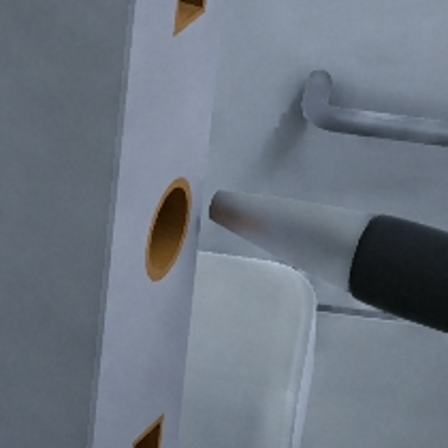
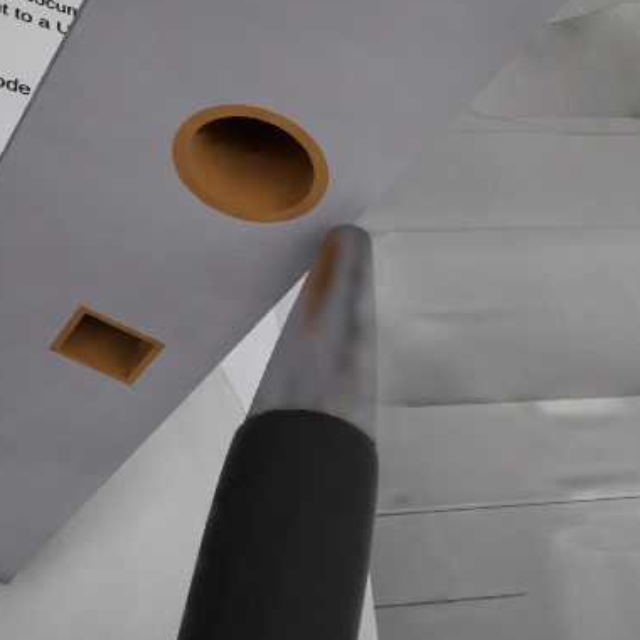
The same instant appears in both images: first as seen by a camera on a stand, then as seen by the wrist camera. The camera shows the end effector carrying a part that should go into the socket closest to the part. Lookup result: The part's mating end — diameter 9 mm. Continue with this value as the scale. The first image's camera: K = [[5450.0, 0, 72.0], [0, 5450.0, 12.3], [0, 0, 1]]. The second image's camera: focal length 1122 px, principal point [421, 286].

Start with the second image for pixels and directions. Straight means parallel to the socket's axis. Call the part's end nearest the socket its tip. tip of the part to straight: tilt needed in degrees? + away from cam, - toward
+4.5°
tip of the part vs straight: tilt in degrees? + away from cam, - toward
-4.5°
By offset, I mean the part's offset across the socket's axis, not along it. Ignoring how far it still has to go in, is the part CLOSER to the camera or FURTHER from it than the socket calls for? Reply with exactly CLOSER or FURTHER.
FURTHER
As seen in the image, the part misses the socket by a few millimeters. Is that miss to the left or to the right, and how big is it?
To the right, 8.7 mm
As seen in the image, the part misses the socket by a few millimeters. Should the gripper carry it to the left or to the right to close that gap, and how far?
To the left, 8.7 mm
